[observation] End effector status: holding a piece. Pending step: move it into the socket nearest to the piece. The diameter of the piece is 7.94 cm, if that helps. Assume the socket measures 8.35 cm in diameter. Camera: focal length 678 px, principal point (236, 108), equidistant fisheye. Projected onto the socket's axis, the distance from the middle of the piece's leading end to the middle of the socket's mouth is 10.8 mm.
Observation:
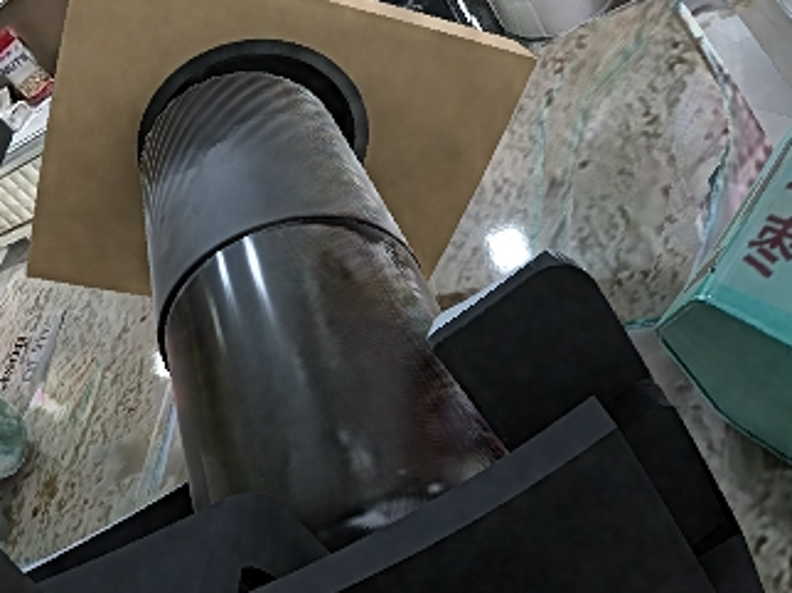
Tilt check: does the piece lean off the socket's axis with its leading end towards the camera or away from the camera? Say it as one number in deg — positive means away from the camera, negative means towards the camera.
2.3
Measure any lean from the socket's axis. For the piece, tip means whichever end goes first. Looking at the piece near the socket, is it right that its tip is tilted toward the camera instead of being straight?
No
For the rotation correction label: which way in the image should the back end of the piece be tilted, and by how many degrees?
Left, 2.9°
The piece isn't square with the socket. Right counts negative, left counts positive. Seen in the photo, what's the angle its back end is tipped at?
-2.9°
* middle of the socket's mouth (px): (255, 148)
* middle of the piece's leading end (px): (242, 166)
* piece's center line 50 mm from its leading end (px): (267, 239)
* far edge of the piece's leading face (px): (262, 244)
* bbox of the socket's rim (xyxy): [151, 53, 355, 230]
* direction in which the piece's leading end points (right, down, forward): [-0.15, -0.41, 0.90]
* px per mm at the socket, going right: 2.5
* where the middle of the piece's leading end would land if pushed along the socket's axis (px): (239, 152)
